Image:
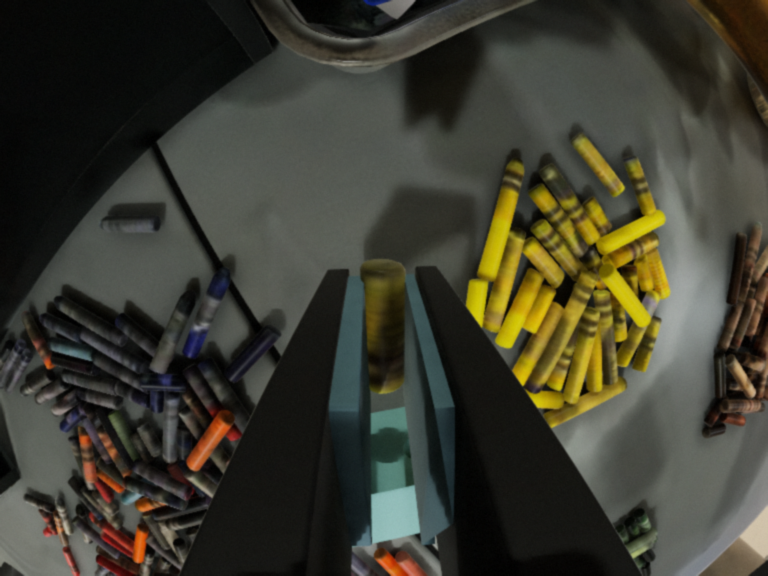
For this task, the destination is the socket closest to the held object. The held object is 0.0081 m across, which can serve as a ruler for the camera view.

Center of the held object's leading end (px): (385, 386)
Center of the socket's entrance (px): (420, 447)
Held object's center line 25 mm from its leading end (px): (383, 275)
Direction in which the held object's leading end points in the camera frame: [0.01, 0.92, 0.38]
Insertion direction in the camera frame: [0.05, 0.92, 0.40]
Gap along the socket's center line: 29 mm
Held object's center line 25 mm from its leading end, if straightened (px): (379, 276)
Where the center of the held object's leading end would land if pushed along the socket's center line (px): (390, 470)

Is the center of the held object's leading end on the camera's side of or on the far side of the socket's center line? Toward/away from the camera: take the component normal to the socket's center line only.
Camera's side

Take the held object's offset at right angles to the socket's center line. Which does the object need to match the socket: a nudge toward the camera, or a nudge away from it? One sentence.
It needs a nudge away from the camera.

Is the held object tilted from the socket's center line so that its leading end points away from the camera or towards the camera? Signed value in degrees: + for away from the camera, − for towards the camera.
-1

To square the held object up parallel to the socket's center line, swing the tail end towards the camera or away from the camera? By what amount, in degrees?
Towards, 1 deg
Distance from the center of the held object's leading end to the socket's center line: 11 mm
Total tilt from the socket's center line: 2 deg
